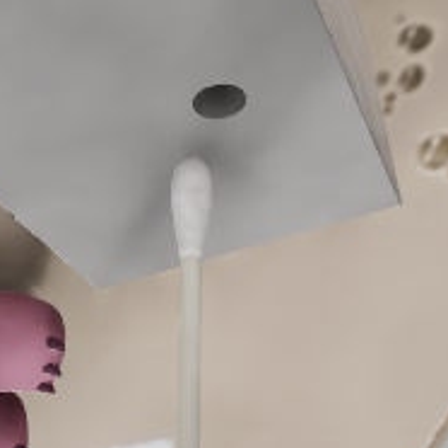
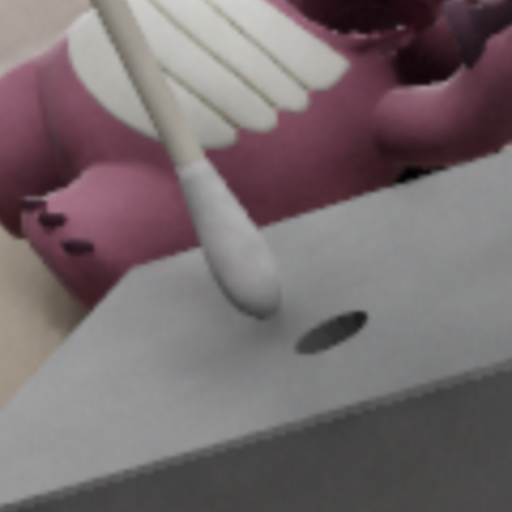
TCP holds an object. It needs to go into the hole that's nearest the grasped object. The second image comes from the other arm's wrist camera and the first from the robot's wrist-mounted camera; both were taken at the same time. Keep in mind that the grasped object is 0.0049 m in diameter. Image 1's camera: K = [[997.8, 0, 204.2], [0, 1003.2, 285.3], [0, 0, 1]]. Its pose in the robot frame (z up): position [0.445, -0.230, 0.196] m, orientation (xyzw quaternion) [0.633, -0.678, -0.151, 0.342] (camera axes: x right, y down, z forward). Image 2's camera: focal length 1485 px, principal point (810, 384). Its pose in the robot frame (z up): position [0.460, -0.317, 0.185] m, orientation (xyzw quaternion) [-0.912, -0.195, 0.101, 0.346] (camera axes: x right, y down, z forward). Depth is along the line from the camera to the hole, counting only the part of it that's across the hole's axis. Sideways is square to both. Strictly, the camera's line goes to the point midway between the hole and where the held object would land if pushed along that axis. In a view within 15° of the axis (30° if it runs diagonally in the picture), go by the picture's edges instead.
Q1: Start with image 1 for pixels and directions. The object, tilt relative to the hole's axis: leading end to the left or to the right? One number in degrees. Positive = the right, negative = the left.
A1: 6
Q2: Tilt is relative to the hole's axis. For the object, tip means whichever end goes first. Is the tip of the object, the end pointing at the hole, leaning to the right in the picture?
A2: Yes
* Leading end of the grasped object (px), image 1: (192, 156)
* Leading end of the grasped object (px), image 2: (269, 317)
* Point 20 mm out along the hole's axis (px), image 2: (204, 103)
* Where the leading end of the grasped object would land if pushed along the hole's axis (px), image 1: (192, 154)
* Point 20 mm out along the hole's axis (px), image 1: (240, 256)
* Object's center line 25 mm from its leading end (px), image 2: (124, 32)
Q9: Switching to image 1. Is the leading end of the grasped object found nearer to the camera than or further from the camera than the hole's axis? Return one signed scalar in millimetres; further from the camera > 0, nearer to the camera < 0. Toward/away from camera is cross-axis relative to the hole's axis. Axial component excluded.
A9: 9.5
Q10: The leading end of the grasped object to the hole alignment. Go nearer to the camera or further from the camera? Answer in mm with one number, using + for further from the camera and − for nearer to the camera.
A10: -9.5
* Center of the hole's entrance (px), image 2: (331, 332)
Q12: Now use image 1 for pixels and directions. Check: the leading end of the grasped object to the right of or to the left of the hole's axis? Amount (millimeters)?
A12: Left, 4.0 mm
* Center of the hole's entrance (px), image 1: (219, 101)
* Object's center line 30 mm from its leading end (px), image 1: (189, 392)
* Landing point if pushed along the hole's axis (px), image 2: (270, 320)
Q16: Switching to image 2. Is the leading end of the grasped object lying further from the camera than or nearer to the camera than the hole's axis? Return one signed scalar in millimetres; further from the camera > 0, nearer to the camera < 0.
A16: 9.6
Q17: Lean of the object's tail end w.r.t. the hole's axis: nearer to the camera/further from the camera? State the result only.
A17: Further
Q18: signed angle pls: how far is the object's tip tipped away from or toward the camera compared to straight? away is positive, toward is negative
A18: -6°
